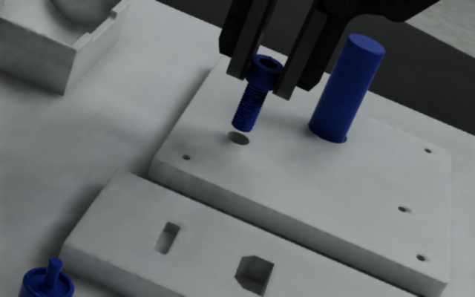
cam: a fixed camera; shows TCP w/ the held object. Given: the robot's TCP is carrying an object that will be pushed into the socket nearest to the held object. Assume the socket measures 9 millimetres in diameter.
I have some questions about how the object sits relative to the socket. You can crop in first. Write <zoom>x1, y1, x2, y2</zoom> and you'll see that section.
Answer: <zoom>180, 30, 320, 170</zoom>
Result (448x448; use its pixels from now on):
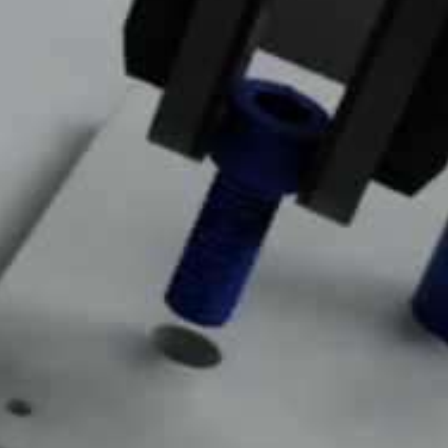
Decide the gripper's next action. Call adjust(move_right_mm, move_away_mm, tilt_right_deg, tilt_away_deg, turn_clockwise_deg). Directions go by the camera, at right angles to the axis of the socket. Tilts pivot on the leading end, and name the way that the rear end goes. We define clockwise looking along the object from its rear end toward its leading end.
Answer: adjust(0.4, 1.6, -1, 2, 0)
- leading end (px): (196, 309)
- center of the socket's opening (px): (185, 345)
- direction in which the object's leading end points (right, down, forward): [-0.34, 0.80, 0.49]
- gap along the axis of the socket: 6 mm
